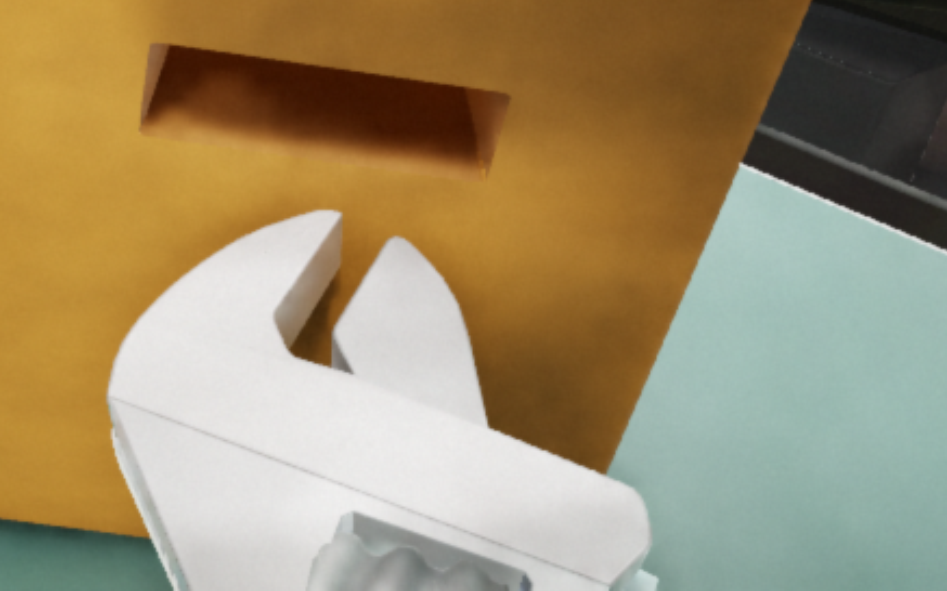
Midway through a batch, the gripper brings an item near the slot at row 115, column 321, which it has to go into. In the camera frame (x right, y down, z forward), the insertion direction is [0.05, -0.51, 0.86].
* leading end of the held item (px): (316, 235)
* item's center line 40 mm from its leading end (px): (307, 557)
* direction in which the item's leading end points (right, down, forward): [0.05, -0.69, 0.72]
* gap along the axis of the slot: 2 mm
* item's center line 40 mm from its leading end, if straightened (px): (307, 500)
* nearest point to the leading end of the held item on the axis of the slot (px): (320, 125)

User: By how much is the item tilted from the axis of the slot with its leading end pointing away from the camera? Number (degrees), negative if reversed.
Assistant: -12.9

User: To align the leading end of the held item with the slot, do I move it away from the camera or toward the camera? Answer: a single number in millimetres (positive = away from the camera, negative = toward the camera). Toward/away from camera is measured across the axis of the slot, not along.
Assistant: -15

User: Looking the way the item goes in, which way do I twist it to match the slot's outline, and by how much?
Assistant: Clockwise, 7.8°

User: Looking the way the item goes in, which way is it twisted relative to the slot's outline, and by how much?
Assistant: Counterclockwise, 7.8°
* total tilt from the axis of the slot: 12.9 degrees
